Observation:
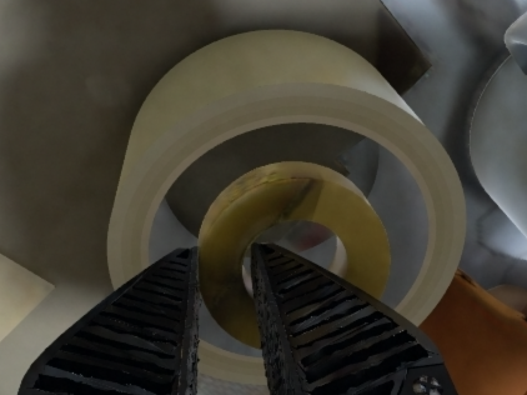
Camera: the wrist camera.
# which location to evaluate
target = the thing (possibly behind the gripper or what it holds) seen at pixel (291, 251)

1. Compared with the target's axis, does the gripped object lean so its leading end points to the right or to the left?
Left
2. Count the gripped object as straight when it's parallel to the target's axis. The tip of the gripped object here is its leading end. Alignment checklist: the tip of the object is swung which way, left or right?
left
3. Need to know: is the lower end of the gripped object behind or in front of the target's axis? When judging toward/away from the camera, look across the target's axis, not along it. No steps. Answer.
In front
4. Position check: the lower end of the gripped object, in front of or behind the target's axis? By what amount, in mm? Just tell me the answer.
In front, 4.9 mm
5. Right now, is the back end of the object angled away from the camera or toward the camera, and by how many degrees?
Toward the camera, 7 degrees
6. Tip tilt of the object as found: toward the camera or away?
As found, the tip is tilted 7° away from the camera.
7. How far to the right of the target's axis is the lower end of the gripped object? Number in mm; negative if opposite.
-0.5
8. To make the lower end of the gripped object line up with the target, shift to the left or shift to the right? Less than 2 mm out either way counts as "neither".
neither
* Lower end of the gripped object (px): x=288, y=245
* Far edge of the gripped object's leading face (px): x=307, y=321
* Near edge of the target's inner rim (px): x=261, y=126
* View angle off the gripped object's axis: 30°
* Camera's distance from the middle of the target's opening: 16.1 cm
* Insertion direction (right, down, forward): [-0.10, -0.38, 0.92]
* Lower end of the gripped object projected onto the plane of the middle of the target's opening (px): x=286, y=236
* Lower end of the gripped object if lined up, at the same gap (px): x=293, y=260
